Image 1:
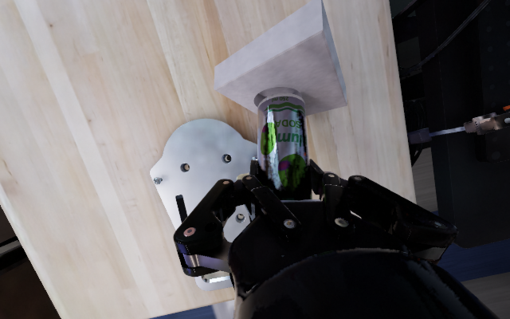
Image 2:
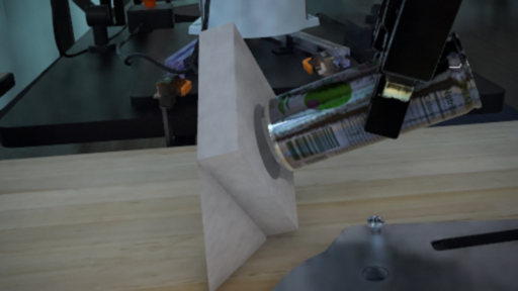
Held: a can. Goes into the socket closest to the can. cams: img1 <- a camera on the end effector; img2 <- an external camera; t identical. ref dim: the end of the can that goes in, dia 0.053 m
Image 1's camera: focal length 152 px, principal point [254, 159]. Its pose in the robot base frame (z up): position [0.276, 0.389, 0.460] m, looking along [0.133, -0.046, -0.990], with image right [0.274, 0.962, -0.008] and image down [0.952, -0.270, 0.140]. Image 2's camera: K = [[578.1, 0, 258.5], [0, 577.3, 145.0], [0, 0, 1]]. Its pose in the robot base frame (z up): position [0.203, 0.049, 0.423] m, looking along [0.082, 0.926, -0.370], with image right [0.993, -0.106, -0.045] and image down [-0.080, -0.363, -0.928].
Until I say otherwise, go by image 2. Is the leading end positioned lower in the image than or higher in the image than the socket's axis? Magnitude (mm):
higher, 1.9 mm

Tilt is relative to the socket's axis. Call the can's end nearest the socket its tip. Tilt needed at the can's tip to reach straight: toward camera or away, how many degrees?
Toward, 2°

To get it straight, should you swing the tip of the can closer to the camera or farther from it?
closer

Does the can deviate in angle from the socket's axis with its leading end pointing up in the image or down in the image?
down

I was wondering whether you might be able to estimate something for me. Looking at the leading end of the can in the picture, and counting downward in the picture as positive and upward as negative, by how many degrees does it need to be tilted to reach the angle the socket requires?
-5°

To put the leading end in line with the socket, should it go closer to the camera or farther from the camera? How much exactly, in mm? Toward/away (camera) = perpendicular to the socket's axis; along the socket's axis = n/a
closer, 3.2 mm
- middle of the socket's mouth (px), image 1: [277, 101]
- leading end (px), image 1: [280, 104]
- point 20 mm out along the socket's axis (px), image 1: [277, 117]
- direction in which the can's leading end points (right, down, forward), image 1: [0.01, -0.97, 0.23]
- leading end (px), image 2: [274, 137]
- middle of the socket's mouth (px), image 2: [267, 141]
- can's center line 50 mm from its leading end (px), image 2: [341, 113]
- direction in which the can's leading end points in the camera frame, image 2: [-0.90, 0.32, 0.30]
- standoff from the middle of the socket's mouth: 4.8 mm
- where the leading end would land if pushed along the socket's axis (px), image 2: [268, 138]
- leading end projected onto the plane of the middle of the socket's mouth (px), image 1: [280, 100]
